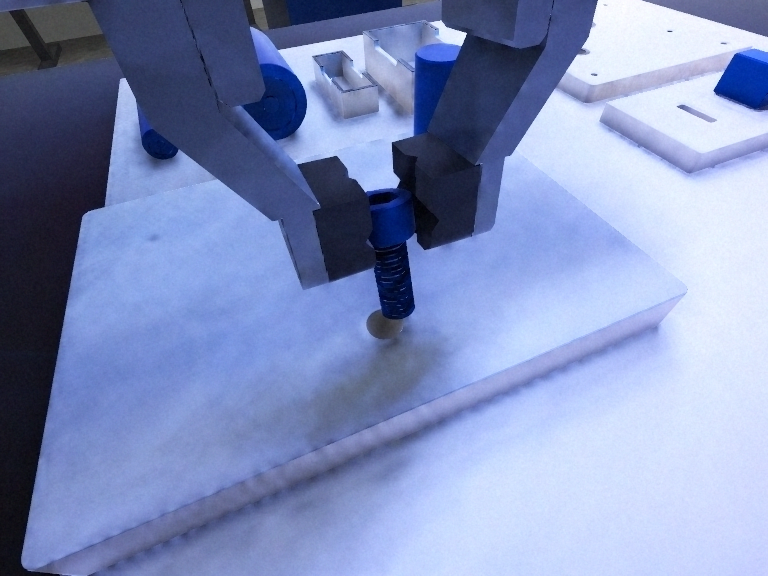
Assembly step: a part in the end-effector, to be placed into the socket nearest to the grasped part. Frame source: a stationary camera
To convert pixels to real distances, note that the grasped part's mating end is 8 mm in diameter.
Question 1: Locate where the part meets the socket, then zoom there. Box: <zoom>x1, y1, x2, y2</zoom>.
<zoom>290, 180, 480, 370</zoom>
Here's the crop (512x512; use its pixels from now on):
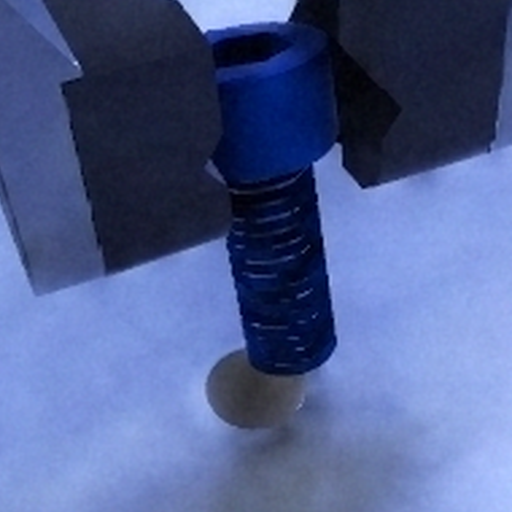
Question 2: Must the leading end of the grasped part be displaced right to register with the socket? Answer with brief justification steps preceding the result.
Leading end at (292, 351), socket at (255, 386)
Gap along the axis ≈ 3.5 mm
Pushed straight in, it lands at (293, 375)
Its miss has a component of 38.3 px right
Scale that way ≈ 11.01 px/mm
Offset = 38.3 / 11.01 = 3.5 mm
Final answer: no
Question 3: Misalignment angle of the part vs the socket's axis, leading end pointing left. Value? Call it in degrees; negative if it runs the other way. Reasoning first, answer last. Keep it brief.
Leading end at (292, 351)
20 mm back along its center line: (259, 146)
If it were straight, that would be at (289, 187)
The difference has a component of 28.0 px left
At about 13.18 px/mm, that's 28.0 / 13.18 = 2.1 mm
Its tail end leans asin(2.1 / 20) = 6° that way, so its leading end points right
Final answer: -6
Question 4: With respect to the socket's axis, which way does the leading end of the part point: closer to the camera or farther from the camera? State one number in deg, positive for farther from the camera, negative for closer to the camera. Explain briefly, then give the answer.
Leading end at (292, 351)
20 mm back along its center line: (259, 146)
If it were straight, that would be at (289, 187)
The difference has a component of 52.2 px farther from the camera
At about 9.0 px/mm, that's 52.2 / 9.0 = 5.8 mm
Its tail end leans asin(5.8 / 20) = 17° that way, so its leading end points closer to the camera
Final answer: -17
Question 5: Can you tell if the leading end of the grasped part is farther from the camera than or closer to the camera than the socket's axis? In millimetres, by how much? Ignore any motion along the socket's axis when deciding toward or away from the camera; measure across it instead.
farther, 1.1 mm
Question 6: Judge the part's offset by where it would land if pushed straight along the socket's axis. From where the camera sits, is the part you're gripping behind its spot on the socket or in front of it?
Behind
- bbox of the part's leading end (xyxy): [248, 325, 338, 379]
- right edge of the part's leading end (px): (338, 345)
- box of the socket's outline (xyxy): [206, 347, 304, 428]
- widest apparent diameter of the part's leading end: 90 px
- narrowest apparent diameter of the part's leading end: 53 px
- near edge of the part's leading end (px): (293, 379)
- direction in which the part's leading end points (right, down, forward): [0.15, 0.83, 0.53]
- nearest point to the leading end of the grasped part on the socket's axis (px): (253, 363)
